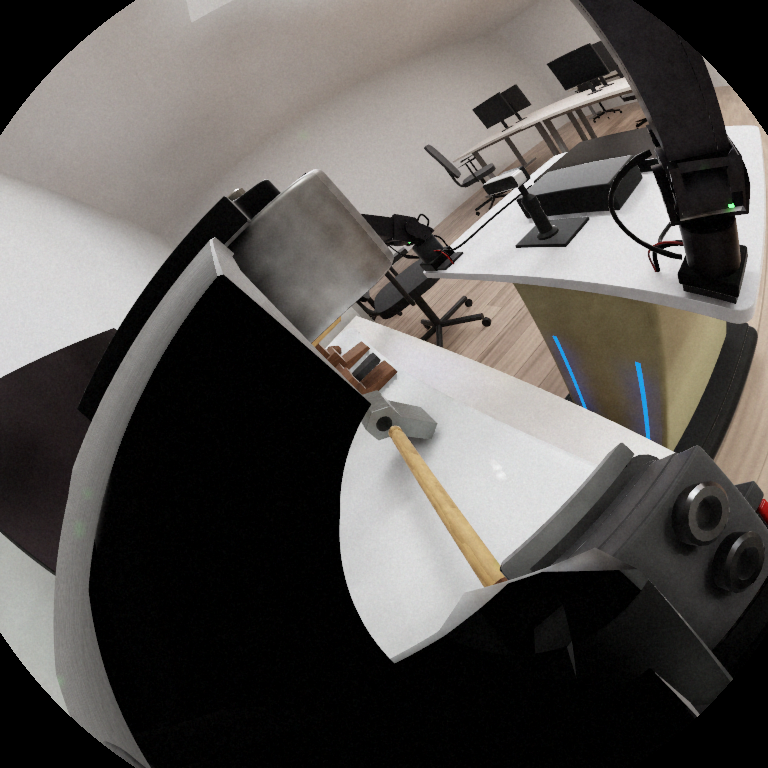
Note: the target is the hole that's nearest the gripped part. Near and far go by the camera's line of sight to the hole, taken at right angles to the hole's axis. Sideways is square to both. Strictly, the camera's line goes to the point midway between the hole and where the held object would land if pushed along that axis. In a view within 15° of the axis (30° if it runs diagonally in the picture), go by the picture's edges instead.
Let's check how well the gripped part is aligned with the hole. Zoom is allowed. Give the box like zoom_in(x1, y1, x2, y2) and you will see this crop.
zoom_in(330, 370, 430, 470)
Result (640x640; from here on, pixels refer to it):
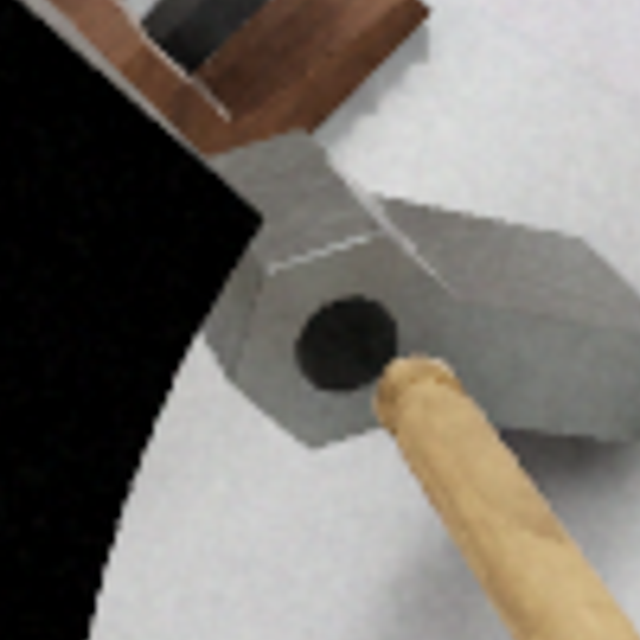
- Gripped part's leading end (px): (404, 379)
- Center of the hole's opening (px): (347, 345)
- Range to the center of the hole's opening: 23.7 cm
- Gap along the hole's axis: 5.2 mm
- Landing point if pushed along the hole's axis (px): (390, 359)
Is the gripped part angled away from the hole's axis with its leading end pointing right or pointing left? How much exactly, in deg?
Right, 1°
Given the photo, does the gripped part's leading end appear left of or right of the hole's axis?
Right
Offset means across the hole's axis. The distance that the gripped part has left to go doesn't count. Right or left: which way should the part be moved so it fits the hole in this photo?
left
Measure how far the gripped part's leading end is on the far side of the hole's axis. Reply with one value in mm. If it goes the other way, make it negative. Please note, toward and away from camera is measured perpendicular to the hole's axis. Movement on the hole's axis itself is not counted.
5.0
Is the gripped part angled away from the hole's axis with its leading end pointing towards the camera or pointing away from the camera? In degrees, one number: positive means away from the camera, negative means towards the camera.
5
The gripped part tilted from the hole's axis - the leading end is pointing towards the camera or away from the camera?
Away
